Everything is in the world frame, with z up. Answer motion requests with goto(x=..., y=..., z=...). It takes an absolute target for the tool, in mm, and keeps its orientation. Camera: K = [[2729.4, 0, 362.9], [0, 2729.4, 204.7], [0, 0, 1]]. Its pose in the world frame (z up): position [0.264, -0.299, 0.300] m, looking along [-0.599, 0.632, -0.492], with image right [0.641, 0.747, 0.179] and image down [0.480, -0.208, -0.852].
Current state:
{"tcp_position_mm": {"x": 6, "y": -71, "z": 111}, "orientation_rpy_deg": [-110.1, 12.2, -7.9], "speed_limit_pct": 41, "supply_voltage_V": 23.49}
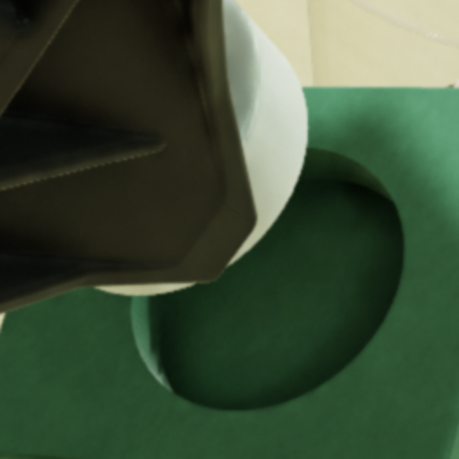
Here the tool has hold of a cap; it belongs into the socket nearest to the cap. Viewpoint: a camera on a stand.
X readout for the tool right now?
6 mm
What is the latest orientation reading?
[-110.1, 12.2, -7.9]
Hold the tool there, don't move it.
goto(x=6, y=-71, z=111)
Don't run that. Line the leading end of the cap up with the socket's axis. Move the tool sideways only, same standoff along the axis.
goto(x=6, y=-72, z=111)
